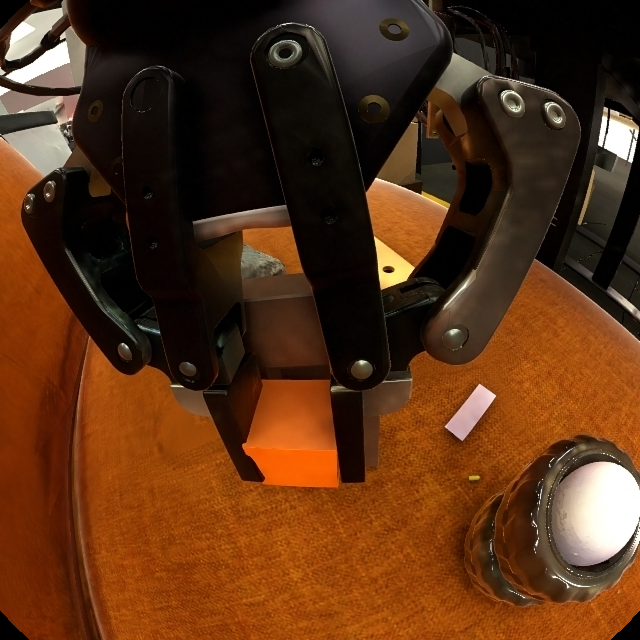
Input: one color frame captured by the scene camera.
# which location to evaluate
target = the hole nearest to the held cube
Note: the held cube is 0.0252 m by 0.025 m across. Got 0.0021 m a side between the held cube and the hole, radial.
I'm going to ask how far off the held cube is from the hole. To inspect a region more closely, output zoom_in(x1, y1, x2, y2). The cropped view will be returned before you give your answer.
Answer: zoom_in(200, 310, 400, 510)
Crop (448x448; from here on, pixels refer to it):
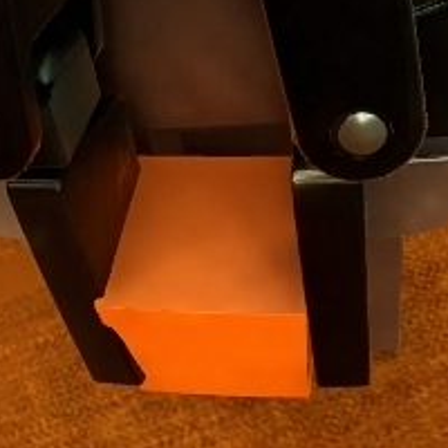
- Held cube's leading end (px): [228, 211]
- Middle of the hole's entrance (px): [257, 201]
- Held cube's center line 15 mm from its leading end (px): [218, 294]
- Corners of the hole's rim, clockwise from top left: [146, 129], [347, 118], [356, 262], [184, 267]
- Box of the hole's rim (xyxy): [146, 118, 356, 267]
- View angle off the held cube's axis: 52°
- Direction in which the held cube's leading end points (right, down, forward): [0.05, -0.57, 0.82]
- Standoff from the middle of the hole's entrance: 2 mm
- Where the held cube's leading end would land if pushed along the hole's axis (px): [230, 202]
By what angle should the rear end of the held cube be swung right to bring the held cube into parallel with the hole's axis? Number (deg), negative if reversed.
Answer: -2
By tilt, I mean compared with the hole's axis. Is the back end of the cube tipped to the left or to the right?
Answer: right
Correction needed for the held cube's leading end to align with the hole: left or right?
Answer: Right
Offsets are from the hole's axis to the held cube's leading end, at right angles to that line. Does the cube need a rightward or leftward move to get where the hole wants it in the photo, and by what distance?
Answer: Rightward, 4 mm
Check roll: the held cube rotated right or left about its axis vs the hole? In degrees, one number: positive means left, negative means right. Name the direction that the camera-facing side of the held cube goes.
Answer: -3
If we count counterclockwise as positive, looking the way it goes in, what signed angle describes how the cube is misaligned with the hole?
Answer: -3°
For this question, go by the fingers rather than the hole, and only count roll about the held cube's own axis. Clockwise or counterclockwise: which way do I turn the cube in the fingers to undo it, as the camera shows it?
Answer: counterclockwise
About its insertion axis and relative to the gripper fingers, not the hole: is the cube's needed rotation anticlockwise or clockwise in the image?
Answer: anticlockwise
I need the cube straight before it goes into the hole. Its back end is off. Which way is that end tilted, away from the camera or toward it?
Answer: Away from the camera.
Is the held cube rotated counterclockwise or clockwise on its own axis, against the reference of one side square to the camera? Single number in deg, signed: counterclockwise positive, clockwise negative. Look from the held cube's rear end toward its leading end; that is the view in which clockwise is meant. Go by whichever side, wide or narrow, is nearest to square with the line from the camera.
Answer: 11
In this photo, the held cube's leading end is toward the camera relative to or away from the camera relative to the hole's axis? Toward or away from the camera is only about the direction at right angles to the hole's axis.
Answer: Away
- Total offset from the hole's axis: 4 mm
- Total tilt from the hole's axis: 9°
